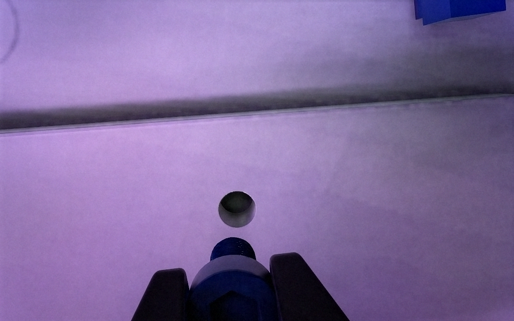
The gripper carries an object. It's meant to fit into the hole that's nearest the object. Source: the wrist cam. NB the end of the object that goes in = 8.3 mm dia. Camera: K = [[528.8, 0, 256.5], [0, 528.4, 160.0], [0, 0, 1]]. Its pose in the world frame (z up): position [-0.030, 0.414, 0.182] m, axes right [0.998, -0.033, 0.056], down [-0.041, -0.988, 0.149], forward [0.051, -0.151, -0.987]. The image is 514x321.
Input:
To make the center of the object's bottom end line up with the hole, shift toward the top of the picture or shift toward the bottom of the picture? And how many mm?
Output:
up, 0.8 mm
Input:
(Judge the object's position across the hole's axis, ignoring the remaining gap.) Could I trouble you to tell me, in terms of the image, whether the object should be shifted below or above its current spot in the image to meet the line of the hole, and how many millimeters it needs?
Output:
Above, 0.8 mm
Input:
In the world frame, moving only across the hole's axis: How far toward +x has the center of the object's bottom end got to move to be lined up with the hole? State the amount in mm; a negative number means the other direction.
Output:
1.5
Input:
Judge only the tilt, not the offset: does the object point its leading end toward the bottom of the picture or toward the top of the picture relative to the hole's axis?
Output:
down
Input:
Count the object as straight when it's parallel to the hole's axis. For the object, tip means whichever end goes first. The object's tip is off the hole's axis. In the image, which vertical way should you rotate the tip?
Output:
Up
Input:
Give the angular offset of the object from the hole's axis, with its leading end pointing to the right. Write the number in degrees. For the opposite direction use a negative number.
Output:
1
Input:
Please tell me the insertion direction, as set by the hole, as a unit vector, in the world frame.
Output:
[0.00, 0.00, -1.00]
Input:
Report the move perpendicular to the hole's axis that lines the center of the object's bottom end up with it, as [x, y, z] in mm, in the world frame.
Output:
[1.5, 0.7, 0.0]
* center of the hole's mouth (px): (237, 209)
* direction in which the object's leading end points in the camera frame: [-0.04, -0.08, 1.00]
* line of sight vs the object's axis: 15°
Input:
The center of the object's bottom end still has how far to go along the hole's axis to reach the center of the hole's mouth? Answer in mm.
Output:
Hard to tell from nearly end-on: roughly 29 to 43 mm. A look from the side would help.
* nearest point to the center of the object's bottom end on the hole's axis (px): (240, 254)
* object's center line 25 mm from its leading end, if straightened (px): (235, 319)
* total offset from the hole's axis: 1.6 mm
